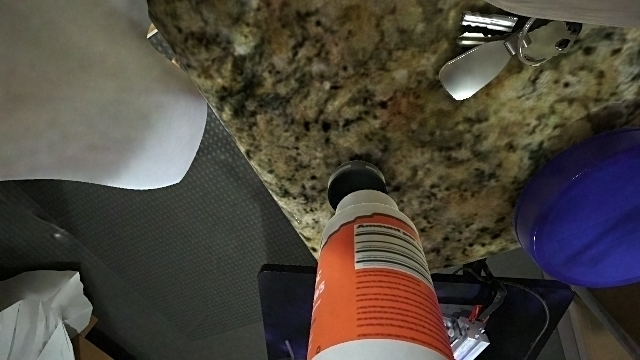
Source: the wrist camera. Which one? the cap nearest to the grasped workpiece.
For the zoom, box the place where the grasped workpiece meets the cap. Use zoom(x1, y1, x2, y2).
zoom(240, 90, 510, 360)
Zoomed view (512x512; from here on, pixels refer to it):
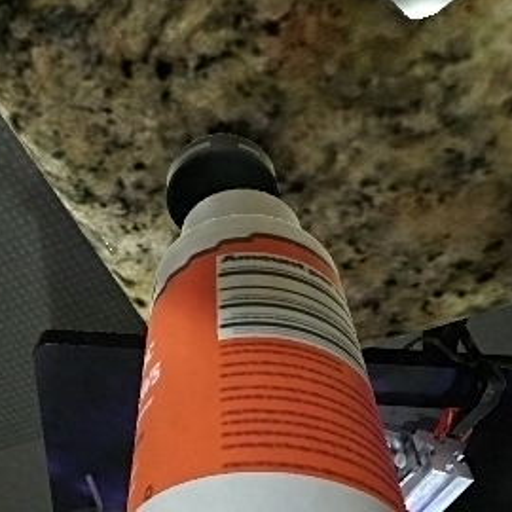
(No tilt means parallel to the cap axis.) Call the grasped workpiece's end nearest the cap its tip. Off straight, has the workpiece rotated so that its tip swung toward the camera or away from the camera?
Toward the camera
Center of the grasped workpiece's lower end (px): (240, 238)
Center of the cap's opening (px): (222, 200)
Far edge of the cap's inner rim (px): (226, 243)
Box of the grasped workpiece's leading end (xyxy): [181, 189, 301, 282]
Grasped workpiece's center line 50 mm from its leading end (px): (251, 372)
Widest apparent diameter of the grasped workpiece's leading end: 120 px
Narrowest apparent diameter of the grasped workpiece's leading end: 93 px
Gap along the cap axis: 26 mm
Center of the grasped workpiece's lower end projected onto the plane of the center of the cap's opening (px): (235, 194)
